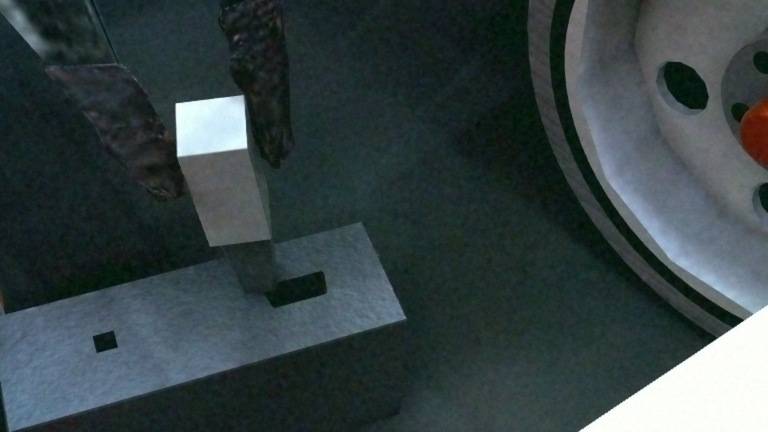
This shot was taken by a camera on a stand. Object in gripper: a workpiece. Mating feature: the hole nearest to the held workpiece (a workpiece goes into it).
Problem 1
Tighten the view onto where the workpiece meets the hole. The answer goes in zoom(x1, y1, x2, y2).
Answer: zoom(130, 140, 360, 370)
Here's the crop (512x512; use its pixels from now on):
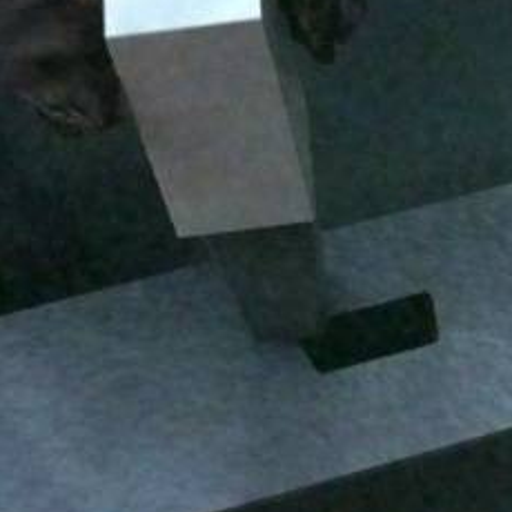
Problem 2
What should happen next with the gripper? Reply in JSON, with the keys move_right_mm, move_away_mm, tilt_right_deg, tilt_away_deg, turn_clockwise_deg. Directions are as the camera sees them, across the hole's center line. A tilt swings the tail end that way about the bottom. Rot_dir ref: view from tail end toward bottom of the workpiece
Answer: {"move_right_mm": 8.2, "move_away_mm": 0.0, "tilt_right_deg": 5, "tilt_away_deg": 10, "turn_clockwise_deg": -13}
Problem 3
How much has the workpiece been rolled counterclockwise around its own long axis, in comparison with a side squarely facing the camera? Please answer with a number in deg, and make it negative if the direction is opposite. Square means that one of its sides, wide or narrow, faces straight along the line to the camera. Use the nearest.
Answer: -11.3
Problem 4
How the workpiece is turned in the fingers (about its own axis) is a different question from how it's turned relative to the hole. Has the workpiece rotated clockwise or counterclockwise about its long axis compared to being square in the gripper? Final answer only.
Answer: Clockwise
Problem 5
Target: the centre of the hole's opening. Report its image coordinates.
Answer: [370, 333]
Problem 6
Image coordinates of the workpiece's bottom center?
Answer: [290, 326]
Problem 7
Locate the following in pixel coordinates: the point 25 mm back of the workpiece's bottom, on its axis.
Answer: [255, 210]
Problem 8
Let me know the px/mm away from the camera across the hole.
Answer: 7.7
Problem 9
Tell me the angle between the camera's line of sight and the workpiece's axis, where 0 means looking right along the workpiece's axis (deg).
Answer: 27.5
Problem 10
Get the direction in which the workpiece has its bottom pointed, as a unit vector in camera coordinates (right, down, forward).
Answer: [0.04, 0.50, 0.87]
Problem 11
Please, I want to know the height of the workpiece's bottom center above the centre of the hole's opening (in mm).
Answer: 2.1
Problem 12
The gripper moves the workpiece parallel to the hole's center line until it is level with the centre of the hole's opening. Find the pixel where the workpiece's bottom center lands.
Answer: [291, 338]
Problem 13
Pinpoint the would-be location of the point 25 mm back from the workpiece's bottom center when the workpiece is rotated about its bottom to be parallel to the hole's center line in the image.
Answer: [278, 172]
